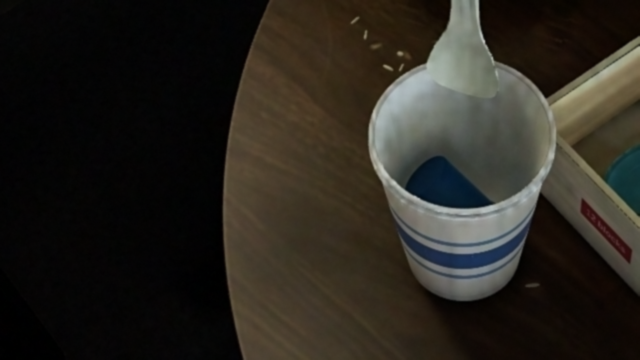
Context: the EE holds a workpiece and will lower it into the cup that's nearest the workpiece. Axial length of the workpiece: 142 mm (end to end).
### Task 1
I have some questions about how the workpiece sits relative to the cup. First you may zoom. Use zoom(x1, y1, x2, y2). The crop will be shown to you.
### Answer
zoom(290, 0, 620, 330)
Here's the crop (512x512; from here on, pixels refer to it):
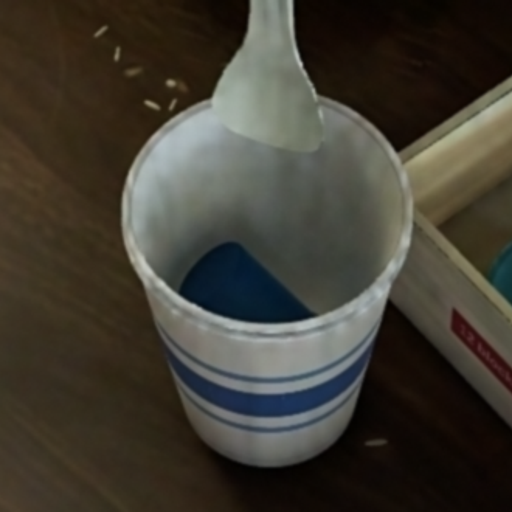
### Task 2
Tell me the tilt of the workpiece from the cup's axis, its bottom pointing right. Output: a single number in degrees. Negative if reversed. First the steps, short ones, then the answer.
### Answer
Bottom at [274, 144]
50 mm back along its center line: [271, 42]
If it were straight, that would be at [273, 42]
The difference has a component of 1.1 px left
At about 3.61 px/mm, that's 1.1 / 3.61 = 0.3 mm
Its top leans asin(0.3 / 50) = 0° that way
Answer: 0
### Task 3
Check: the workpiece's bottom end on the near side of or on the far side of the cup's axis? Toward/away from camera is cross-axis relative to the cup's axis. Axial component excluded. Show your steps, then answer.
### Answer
Bottom at [274, 144], cup at [266, 206]
Gap along the axis ≈ 28.3 mm
Pushed straight in, it lands at [274, 196]
Its miss has a component of 9.4 px to the far side
Scale that way ≈ 2.76 px/mm
Offset = 9.4 / 2.76 = 3.4 mm
Answer: far side
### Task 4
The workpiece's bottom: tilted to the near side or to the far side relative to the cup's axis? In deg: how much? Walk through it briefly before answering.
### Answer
If it were straight, the workpiece would be seen about 34° from end-on
It's seen about 35° from end-on
Its top leans 35 - 34 = 1° to the far side, so its bottom points to the near side
Answer: 1° to the near side
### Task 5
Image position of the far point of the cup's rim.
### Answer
[264, 94]
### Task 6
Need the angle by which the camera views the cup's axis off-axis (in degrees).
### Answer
33
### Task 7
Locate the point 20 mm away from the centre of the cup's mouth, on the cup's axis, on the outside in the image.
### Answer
[265, 169]
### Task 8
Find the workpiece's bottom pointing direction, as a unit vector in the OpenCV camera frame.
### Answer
[0.09, 0.52, 0.85]
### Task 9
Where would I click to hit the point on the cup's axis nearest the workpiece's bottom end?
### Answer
[265, 154]
